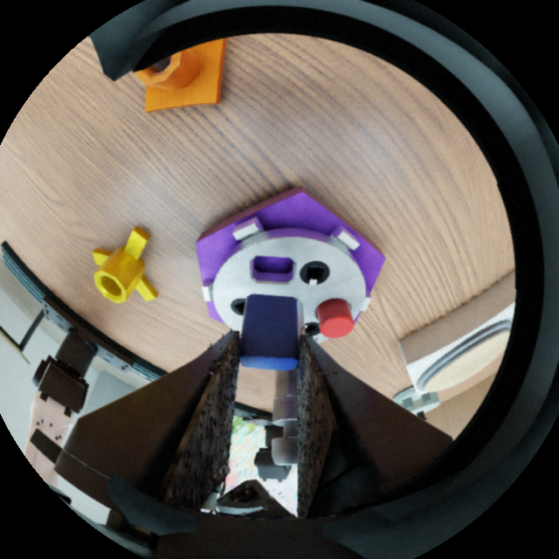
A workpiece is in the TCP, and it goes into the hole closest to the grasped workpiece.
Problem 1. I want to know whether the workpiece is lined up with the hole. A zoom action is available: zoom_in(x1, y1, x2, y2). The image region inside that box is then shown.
zoom_in(160, 170, 330, 340)
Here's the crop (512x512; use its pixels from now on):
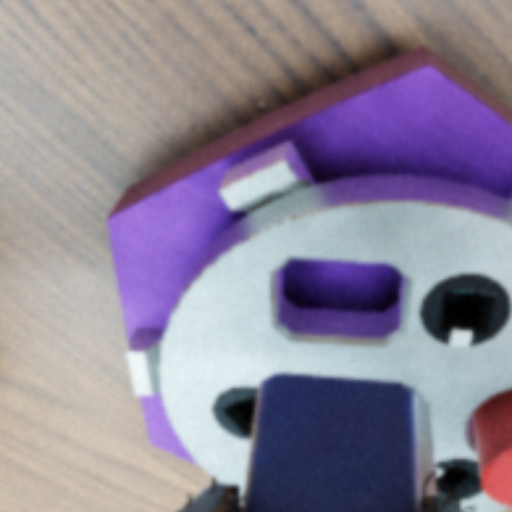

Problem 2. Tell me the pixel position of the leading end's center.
(336,405)

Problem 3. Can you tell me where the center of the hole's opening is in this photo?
(340,304)

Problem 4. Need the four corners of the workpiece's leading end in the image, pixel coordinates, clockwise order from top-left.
(259,367), (420,379), (402,438), (262,428)

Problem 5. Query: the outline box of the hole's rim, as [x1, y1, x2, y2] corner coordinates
[272, 259, 409, 344]

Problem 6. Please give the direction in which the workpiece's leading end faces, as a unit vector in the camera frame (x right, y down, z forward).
[0.02, -0.77, 0.64]

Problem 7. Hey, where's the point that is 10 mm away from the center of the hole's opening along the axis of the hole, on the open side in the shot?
(338,334)

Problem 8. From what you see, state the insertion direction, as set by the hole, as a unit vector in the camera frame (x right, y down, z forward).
[0.01, -0.64, 0.77]

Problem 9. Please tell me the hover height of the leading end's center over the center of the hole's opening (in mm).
33.0 mm

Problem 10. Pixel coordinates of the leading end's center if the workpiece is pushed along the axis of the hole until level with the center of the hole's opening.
(342,290)

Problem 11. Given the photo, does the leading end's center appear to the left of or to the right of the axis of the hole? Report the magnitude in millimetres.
Right, 0.4 mm

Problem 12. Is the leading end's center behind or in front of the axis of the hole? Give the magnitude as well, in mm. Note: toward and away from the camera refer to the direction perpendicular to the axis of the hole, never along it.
In front, 3.6 mm

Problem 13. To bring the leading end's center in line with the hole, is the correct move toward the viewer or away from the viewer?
Away

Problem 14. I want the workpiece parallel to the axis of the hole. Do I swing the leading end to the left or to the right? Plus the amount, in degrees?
0 degrees

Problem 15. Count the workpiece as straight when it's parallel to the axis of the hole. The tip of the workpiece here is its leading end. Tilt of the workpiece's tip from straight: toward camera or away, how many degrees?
Toward, 10°

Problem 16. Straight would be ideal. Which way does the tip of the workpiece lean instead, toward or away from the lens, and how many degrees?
Toward the lens, 10°
